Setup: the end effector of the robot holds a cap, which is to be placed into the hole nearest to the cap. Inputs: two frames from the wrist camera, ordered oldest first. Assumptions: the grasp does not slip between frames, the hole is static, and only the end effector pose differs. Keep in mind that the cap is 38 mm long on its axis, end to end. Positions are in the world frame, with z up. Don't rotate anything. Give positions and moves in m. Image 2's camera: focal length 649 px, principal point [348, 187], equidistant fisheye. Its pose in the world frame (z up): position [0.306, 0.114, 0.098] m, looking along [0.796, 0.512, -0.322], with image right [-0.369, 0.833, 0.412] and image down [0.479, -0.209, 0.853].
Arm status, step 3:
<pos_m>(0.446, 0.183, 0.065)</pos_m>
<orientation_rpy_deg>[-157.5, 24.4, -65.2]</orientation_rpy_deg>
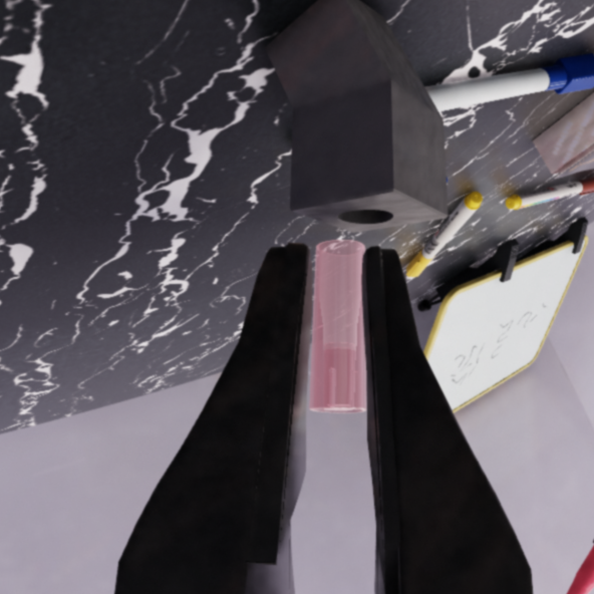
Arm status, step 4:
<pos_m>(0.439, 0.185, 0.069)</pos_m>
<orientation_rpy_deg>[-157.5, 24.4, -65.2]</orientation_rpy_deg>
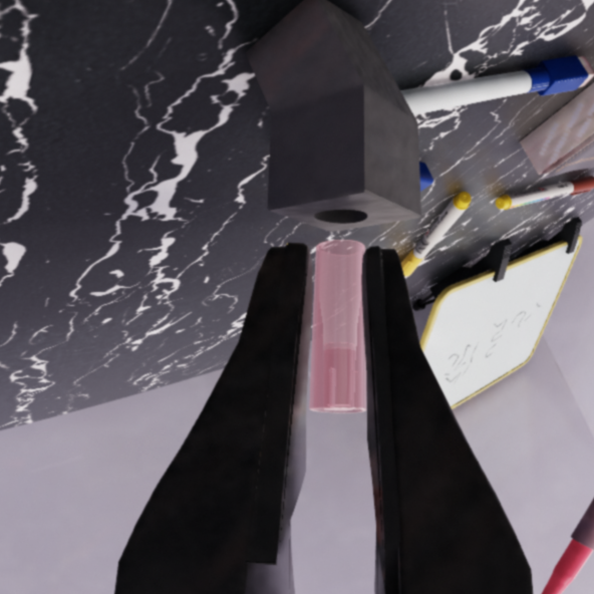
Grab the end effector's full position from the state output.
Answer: (0.439, 0.185, 0.069)

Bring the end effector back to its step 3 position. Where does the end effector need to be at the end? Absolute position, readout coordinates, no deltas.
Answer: (0.446, 0.183, 0.065)
